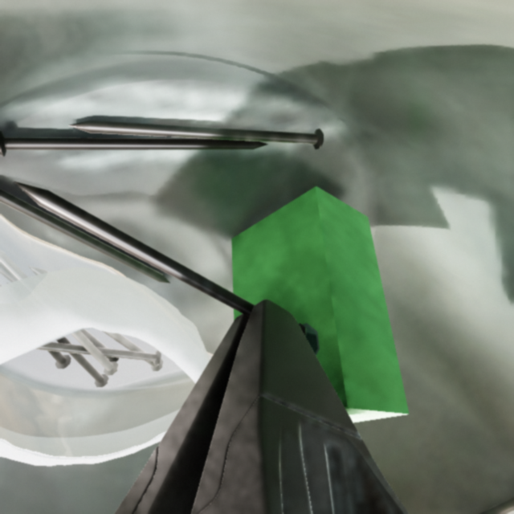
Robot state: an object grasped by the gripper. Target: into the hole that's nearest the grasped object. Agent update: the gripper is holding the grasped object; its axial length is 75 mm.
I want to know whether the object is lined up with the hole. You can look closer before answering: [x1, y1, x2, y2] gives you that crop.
[180, 250, 340, 410]
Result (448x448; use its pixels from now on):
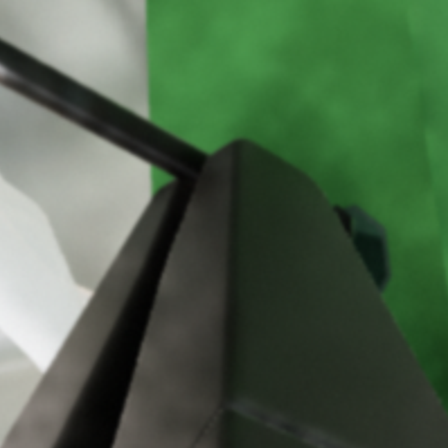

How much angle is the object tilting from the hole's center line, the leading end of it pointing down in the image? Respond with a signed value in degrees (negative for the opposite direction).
11.1

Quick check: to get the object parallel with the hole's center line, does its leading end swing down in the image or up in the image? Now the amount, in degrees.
11.1 degrees up

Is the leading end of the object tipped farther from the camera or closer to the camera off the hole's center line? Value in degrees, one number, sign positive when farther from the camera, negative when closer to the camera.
-4.0

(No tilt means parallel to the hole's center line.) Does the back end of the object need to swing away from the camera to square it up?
No

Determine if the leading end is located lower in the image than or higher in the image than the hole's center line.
Higher

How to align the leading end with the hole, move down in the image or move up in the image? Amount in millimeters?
2 mm down

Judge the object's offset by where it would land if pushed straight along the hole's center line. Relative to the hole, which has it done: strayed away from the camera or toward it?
toward

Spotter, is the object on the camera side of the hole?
Yes

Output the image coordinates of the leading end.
[332, 241]

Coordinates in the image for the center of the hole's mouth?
[343, 266]

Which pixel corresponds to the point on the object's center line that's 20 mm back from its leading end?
[178, 157]

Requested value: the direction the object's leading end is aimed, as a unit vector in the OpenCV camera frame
[0.72, 0.46, 0.52]

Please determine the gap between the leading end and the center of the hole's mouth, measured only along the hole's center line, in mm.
7

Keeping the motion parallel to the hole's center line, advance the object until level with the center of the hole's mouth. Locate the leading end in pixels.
[378, 252]

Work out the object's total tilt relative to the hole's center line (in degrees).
11.7
